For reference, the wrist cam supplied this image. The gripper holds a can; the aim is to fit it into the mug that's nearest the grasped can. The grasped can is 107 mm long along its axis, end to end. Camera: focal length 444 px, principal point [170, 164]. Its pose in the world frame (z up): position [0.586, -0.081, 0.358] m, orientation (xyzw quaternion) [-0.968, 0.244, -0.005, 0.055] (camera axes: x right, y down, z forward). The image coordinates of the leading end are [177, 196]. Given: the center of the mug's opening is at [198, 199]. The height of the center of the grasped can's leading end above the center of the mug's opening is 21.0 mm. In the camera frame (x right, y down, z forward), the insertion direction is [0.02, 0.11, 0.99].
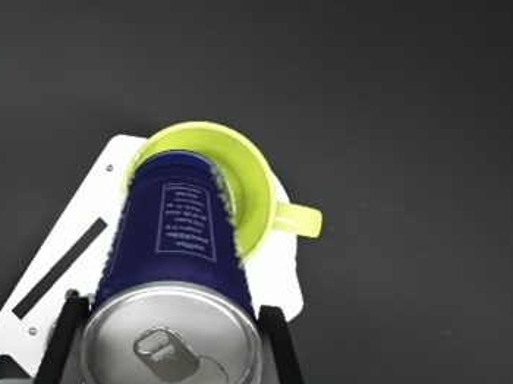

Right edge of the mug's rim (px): [271, 198]
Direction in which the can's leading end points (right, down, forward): [0.03, -0.36, 0.93]
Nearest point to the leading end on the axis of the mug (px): [200, 197]
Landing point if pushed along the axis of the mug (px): [177, 198]

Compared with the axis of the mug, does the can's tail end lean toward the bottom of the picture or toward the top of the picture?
Down

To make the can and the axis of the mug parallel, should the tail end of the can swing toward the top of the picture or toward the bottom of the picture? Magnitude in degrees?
27.1° up

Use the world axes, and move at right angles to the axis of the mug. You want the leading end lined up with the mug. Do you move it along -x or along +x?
+x

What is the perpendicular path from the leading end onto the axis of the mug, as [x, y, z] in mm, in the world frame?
[9.5, -5.6, 0.0]

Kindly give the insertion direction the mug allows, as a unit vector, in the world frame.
[0.00, 0.00, -1.00]

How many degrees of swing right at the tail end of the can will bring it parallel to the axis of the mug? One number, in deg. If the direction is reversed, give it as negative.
1.0

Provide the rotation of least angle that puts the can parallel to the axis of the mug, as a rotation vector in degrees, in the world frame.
[-23, 14, 0]

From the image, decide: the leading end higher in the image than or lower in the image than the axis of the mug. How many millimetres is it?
0.5 mm higher

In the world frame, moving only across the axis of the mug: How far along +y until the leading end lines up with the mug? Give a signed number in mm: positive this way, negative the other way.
-5.6
